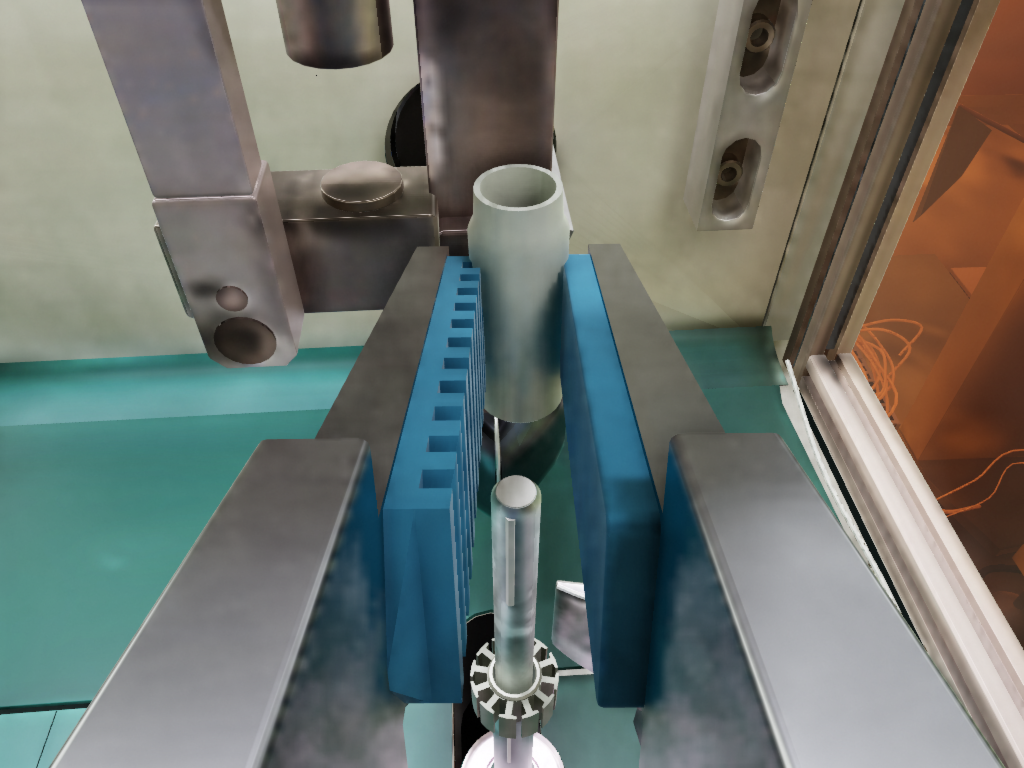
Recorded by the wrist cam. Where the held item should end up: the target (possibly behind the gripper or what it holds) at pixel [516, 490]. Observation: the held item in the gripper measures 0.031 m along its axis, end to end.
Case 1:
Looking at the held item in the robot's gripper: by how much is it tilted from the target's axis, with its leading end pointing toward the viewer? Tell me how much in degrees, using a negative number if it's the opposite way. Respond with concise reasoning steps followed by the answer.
If it were straight, the held item would be seen about 45° from end-on
It's seen about 44° from end-on
Its top leans 45 - 44 = 1° toward the viewer, so its leading end points away from the viewer
=> -1

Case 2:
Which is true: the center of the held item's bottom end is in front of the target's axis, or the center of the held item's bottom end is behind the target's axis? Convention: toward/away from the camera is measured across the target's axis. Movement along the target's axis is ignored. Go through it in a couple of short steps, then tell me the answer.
Leading end at [520, 394], target at [516, 490]
Gap along the axis ≈ 17.7 mm
Pushed straight on, it lands at [519, 478]
Its miss has a component of 12.2 px away from the viewer
Scale that way ≈ 5.46 px/mm
Offset = 12.2 / 5.46 = 2.2 mm
=> behind

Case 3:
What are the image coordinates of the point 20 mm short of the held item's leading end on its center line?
[518, 269]

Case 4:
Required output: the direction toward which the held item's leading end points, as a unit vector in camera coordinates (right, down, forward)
[0.02, 0.71, 0.71]

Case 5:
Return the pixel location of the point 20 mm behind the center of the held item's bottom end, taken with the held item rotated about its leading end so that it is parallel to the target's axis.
[522, 269]
